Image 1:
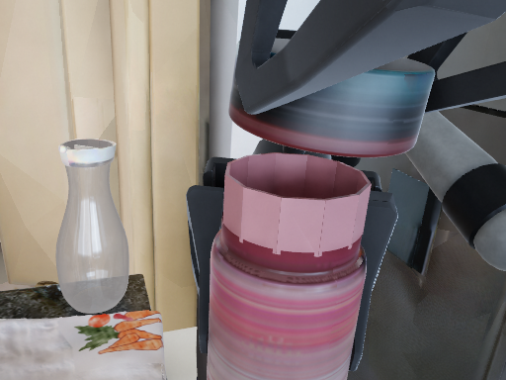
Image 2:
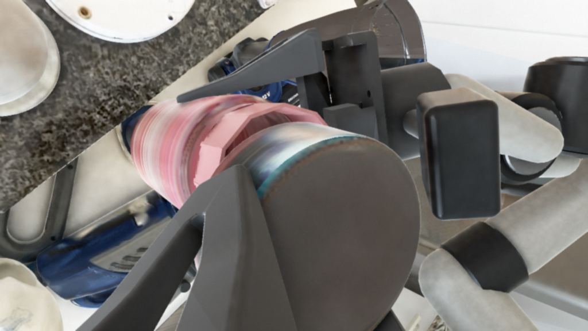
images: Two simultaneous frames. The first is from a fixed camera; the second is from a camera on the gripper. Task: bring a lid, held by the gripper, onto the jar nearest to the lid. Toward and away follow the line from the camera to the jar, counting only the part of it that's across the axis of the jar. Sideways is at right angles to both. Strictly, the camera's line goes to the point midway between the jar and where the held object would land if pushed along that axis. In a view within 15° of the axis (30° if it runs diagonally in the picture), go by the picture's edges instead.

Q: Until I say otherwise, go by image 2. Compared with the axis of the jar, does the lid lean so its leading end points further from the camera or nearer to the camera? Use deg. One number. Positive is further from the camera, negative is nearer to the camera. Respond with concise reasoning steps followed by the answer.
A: If it were straight, the lid would be seen about 37° from end-on
It's seen about 37° from end-on
Its rear end leans 37 - 37 = 0°
=> 0
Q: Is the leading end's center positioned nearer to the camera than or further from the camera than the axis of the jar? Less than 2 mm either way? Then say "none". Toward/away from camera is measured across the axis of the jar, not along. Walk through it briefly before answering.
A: Image 2: leading end at (290, 222), jar at (287, 180)
Image 1: leading end at (319, 126), jar at (296, 172)
Let g be the gap along the axis, d the offset away from image 2's camera, and s the offset downward in image 2
s ≈ 13.3 mm
In image 2 it looks 5.2 mm out along the axis: 0.56 g + 0.82 d - 0.07 s = 5.2
In image 1 it looks 17.0 mm out along the axis: 0.95 g + 0.24 d - 0.17 s = 17.0
Solving: g = 22.2 mm, d = -7.7 mm
=> nearer
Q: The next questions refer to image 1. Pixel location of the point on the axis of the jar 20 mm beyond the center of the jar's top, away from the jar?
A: (301, 122)
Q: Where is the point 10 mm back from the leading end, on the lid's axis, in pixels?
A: (325, 98)
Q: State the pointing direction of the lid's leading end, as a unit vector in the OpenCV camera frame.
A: [-0.13, 0.90, 0.41]
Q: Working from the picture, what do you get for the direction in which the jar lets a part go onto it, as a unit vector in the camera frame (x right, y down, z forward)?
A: [-0.07, 0.94, 0.35]
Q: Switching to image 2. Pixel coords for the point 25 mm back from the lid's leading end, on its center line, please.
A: (338, 255)
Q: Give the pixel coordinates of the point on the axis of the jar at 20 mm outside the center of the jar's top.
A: (319, 190)
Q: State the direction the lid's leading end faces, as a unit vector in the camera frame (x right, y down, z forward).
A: [-0.50, -0.22, 0.84]
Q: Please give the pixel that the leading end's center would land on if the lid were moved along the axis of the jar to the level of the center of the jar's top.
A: (258, 206)
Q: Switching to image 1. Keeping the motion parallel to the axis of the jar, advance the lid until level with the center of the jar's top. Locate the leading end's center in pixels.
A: (312, 185)
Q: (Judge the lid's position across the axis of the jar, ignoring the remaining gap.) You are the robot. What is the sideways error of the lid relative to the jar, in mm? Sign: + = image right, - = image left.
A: +6.6 mm
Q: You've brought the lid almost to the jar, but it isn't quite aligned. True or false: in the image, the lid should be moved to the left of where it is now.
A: True
